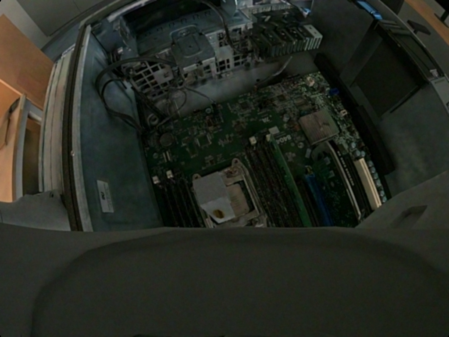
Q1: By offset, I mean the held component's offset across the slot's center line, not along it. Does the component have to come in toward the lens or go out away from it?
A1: out
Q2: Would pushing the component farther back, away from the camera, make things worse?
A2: No
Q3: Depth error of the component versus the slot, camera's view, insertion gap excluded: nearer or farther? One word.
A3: nearer
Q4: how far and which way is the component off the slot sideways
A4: 8.2 mm left
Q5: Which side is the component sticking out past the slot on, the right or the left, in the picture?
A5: left
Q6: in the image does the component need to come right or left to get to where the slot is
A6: right
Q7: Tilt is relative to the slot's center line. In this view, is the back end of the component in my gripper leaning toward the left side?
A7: No
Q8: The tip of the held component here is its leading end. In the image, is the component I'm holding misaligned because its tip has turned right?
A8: No
